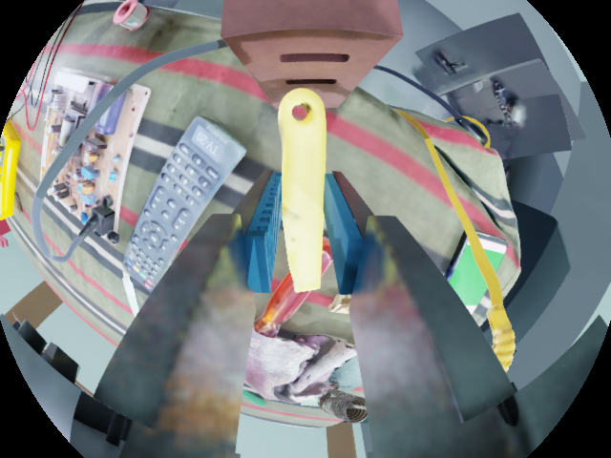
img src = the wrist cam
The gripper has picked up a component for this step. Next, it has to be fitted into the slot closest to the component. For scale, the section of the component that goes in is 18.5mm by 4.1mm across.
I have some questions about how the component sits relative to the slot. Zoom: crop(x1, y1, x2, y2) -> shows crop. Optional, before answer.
crop(140, 20, 380, 260)
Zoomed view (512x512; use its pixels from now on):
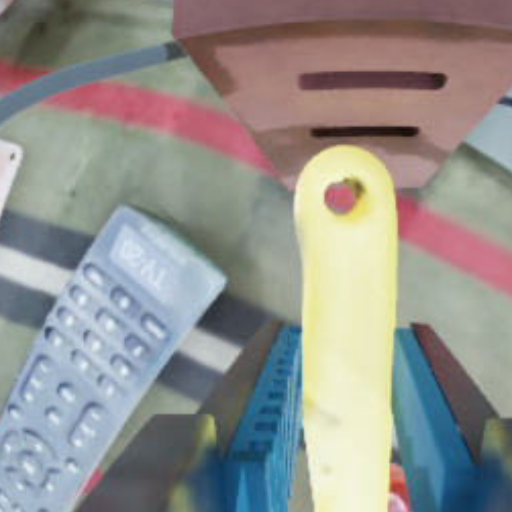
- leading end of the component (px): (346, 146)
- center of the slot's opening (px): (365, 131)
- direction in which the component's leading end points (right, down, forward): [-0.02, -0.93, -0.37]
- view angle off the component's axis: 75 deg
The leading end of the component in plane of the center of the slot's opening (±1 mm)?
no
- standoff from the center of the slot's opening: 5.5 mm
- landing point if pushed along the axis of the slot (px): (345, 119)
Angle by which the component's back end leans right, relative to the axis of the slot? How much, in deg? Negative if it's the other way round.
-1
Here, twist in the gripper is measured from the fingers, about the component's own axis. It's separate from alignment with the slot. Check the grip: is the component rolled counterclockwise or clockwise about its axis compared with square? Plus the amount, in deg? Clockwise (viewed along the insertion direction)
clockwise, 21 deg
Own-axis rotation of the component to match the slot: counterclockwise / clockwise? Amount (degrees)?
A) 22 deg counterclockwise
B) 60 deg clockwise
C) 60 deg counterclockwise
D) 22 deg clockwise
A
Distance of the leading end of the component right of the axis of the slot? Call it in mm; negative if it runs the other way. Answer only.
-3.6
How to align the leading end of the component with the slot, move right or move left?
right
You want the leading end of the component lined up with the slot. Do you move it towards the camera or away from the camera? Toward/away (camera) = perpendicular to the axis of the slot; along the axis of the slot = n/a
away
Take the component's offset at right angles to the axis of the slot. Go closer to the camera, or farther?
Farther.
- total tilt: 1 deg
